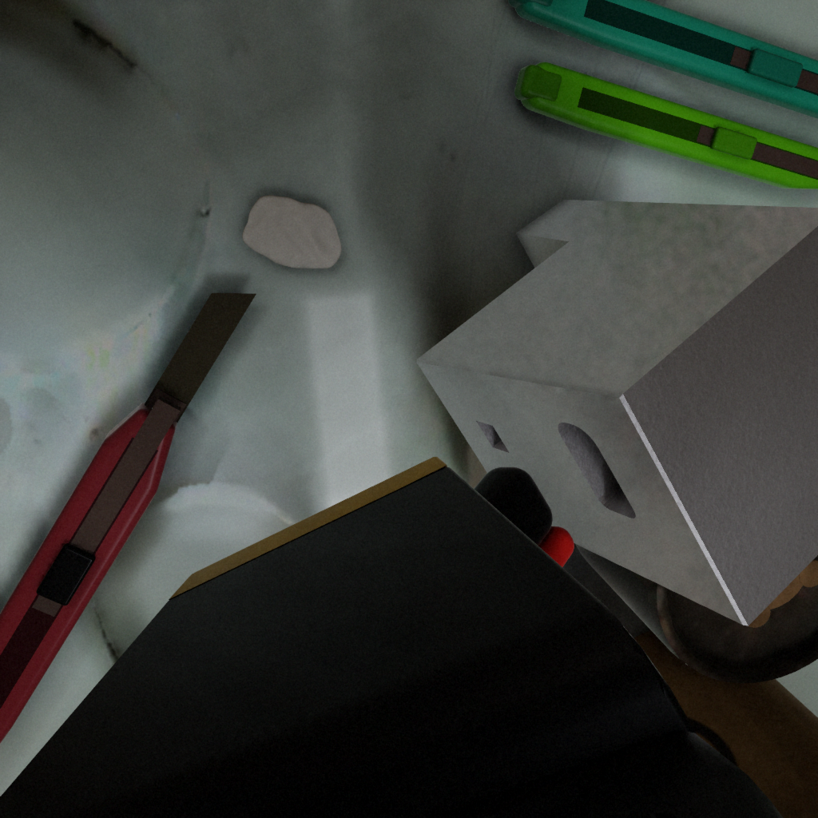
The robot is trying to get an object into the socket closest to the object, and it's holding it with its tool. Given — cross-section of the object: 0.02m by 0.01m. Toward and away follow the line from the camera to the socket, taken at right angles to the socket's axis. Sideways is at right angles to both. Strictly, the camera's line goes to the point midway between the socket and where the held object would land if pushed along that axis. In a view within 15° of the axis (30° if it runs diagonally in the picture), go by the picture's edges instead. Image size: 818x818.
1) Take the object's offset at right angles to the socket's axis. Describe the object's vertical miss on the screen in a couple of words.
Too far up

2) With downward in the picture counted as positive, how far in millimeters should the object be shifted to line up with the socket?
+2.2 mm

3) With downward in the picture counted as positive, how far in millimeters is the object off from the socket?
-2.2 mm

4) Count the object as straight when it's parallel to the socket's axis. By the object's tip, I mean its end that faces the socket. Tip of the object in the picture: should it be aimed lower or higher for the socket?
lower

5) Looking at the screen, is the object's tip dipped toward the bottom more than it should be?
No

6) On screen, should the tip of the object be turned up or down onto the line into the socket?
down

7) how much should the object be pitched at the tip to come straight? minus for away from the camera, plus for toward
+16°
